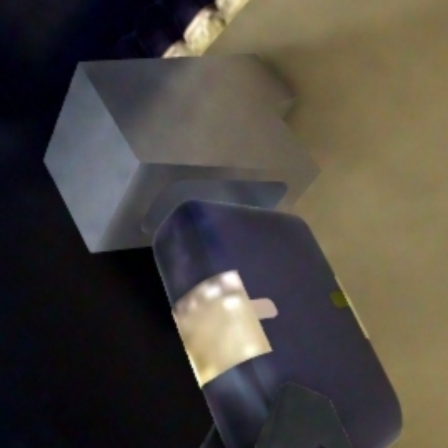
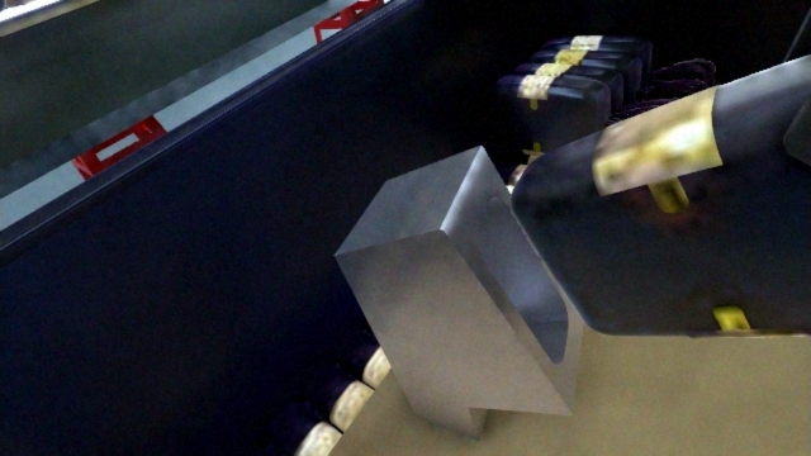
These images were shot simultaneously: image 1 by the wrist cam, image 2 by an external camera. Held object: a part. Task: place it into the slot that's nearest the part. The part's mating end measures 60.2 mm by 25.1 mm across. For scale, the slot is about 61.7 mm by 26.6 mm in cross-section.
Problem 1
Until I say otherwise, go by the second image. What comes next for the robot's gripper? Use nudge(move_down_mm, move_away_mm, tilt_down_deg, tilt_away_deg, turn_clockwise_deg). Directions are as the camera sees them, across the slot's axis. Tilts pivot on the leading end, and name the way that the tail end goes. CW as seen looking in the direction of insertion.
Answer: nudge(8.4, 0.3, 1, 8, -5)

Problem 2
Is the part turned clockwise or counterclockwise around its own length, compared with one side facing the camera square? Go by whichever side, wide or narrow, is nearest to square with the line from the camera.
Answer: counterclockwise
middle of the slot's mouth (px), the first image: [222, 206]
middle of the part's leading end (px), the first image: [229, 216]
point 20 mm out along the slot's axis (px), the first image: [250, 248]
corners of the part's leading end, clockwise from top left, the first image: [184, 192], [291, 209], [263, 234], [154, 225]
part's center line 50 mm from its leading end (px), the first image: [290, 350]
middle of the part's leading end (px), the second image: [552, 253]
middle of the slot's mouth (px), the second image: [529, 283]
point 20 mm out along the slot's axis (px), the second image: [592, 275]
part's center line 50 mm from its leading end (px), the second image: [753, 216]
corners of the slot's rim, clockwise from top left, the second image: [495, 186], [570, 312], [561, 375], [472, 243]
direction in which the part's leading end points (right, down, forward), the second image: [-0.64, 0.21, 0.74]
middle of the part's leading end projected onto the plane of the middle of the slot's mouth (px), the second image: [524, 258]
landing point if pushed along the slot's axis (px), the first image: [216, 196]
